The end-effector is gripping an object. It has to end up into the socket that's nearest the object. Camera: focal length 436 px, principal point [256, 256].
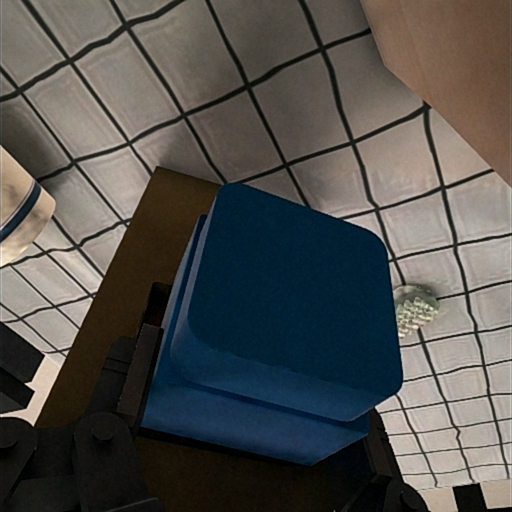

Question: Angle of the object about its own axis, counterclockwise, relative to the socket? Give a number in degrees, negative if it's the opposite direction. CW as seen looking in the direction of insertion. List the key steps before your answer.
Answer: Across its leading end, its midline runs from [157, 337] to [314, 381]
Matched to the socket, that would run from [157, 337] to [314, 381]
So it's rolled about 0°
So: 0
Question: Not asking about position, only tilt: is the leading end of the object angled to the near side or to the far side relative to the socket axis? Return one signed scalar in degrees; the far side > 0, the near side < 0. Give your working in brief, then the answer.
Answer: Leading end at [239, 360]
50 mm back along its center line: [294, 289]
If it were straight, that would be at [282, 271]
The difference has a component of 10.6 px to the near side
At about 2.24 px/mm, that's 10.6 / 2.24 = 4.7 mm
Its back end leans asin(4.7 / 50) = 5° that way, so its leading end points to the far side
So: 5
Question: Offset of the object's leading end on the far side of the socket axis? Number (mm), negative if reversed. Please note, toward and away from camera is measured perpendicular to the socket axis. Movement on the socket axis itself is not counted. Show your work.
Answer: Leading end at [239, 360], socket at [217, 363]
Gap along the axis ≈ 9.0 mm
Pushed straight in, it lands at [233, 372]
Its miss has a component of 1.8 px to the near side
Scale that way ≈ 2.17 px/mm
Offset = 1.8 / 2.17 = 0.8 mm
So: -0.8
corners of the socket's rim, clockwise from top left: [153, 280], [298, 317], [299, 469], [102, 429]
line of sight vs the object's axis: 31°
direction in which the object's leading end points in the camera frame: [-0.35, 0.59, 0.72]
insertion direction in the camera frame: [-0.29, 0.70, 0.66]
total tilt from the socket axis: 8°
